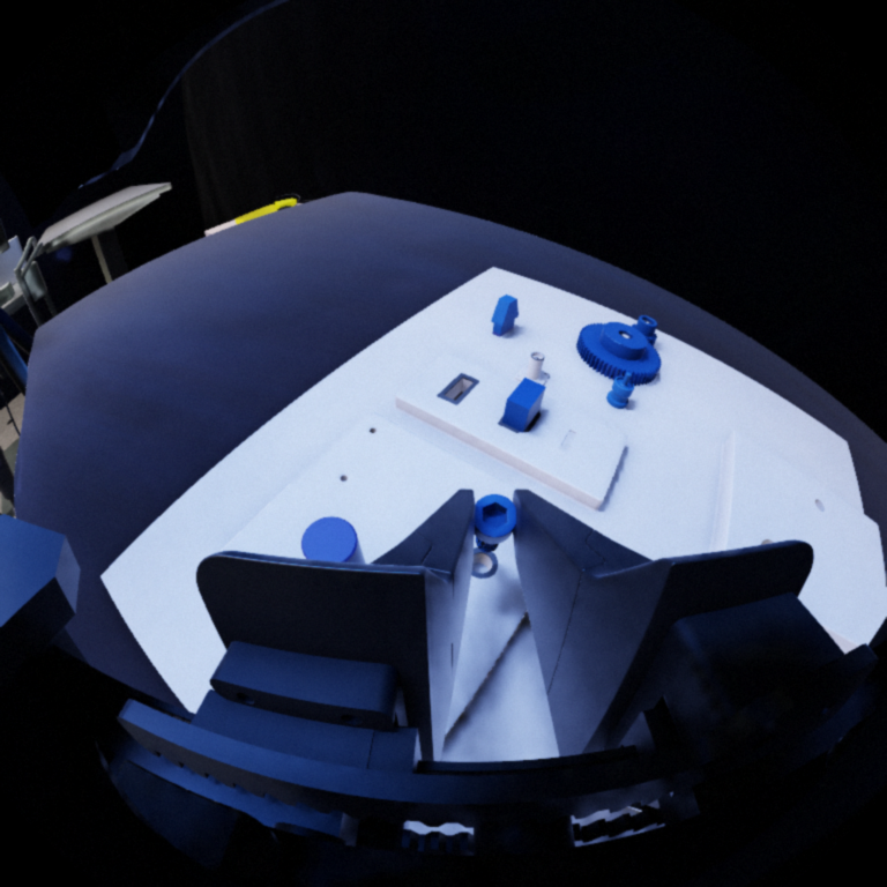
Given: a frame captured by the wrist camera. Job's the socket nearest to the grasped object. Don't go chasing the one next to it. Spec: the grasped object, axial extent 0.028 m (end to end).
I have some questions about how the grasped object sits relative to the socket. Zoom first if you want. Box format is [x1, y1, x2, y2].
[430, 470, 550, 590]
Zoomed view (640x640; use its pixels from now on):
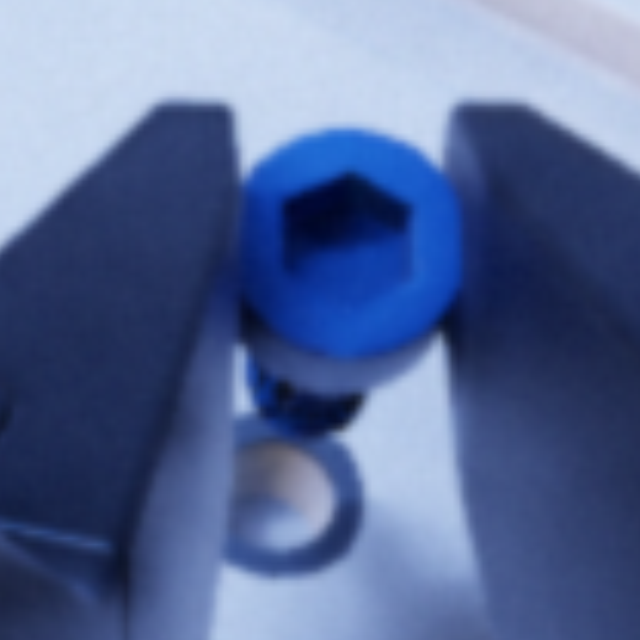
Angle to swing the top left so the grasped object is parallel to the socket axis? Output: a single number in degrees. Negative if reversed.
0
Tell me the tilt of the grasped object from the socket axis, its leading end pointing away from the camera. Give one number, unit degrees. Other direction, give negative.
+13
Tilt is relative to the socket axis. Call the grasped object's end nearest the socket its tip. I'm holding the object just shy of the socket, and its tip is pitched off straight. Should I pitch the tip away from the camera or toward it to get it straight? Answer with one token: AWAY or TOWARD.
TOWARD
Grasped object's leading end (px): (307, 378)
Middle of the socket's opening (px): (274, 493)
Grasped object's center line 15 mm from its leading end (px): (327, 312)
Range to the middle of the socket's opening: 14.9 cm
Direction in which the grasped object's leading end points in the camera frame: [0.03, 0.48, 0.88]
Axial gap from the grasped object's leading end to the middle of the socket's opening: 18.2 mm
